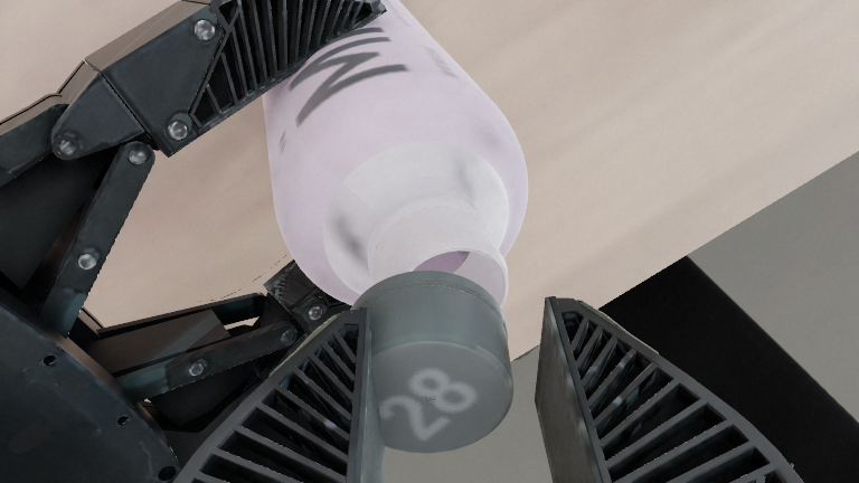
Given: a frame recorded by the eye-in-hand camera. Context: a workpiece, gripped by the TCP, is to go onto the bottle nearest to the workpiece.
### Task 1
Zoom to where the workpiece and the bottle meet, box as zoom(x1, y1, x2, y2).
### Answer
zoom(210, 120, 560, 470)
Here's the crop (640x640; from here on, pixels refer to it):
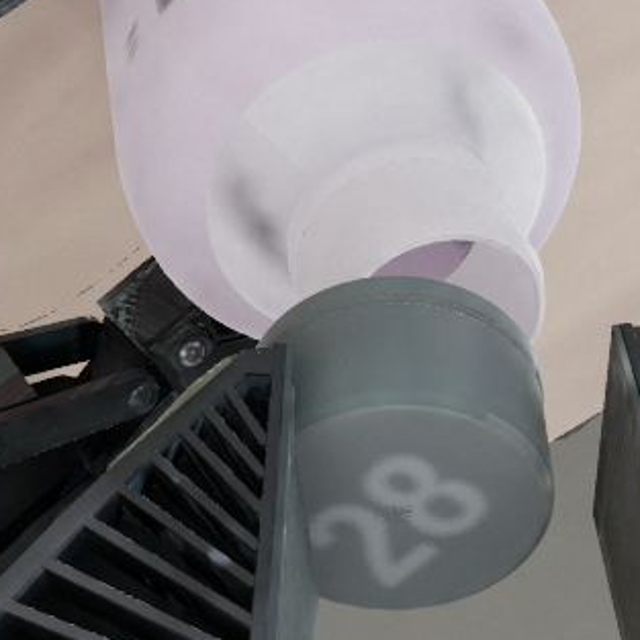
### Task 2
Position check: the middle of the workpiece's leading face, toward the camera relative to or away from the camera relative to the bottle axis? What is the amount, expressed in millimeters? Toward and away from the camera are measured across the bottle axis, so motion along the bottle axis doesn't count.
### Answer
away, 2.3 mm
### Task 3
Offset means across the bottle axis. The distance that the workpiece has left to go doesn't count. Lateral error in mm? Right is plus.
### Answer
-7.0 mm
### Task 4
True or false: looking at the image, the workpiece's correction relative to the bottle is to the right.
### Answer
True
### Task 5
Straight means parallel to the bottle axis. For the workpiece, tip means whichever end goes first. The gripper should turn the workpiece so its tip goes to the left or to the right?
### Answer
So the tip goes to the left.
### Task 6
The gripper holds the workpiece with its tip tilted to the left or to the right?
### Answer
The tip is tilted to the right.
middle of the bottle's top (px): (439, 325)
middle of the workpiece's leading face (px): (393, 389)
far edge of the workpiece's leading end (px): (434, 486)
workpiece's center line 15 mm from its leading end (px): (397, 498)
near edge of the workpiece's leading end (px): (346, 278)
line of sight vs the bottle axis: 42°
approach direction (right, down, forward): [-0.25, -0.54, 0.80]
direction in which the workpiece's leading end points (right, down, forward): [-0.03, -0.57, 0.82]
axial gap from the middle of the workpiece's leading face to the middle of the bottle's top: 3.9 mm
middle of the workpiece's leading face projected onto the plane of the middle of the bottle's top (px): (384, 365)
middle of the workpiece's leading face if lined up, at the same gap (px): (449, 348)
